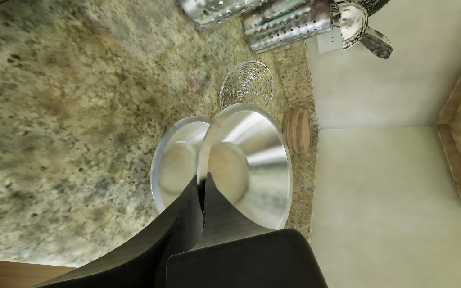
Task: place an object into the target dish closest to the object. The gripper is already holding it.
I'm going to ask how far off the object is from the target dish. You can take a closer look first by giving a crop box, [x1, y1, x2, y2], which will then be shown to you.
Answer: [110, 40, 320, 250]
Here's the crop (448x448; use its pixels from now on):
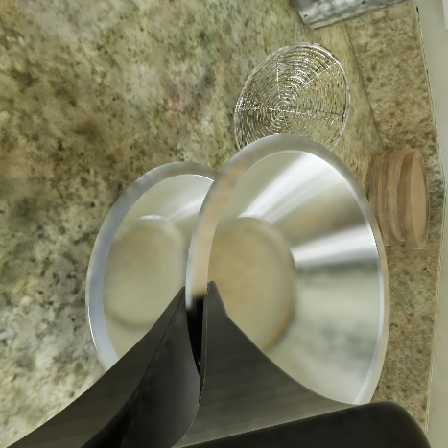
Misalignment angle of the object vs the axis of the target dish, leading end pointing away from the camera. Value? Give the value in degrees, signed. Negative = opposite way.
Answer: +12
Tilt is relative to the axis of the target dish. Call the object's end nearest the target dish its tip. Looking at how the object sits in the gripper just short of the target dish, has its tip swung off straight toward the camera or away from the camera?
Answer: Its tip has swung 12° away from the camera.
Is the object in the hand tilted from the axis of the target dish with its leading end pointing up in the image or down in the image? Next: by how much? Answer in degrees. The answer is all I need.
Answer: 5 deg down
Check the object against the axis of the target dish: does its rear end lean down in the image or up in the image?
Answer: Up
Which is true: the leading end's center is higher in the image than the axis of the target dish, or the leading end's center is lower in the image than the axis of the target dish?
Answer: Lower
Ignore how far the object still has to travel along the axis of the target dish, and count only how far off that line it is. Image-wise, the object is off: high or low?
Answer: Low
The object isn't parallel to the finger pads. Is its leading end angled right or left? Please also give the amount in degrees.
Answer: 43 deg left
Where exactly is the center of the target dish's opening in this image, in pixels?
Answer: (197, 278)
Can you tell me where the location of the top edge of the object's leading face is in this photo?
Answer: (250, 220)
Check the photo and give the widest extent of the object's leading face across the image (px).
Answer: 139
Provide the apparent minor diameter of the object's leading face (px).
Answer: 100
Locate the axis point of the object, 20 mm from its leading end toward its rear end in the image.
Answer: (273, 285)
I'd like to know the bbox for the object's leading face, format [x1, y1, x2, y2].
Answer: [189, 218, 290, 358]
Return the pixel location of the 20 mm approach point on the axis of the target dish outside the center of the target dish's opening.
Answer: (223, 281)
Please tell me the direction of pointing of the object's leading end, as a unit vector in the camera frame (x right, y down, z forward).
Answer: [-0.70, 0.13, 0.70]
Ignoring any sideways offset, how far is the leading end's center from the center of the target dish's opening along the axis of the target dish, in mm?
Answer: 36.8 mm
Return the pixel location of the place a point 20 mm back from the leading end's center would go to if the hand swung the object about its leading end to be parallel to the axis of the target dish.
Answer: (277, 289)
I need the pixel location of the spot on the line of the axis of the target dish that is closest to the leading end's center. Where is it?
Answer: (247, 284)
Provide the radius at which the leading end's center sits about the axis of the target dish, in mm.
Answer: 1.2
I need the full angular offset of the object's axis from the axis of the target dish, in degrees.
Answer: 13
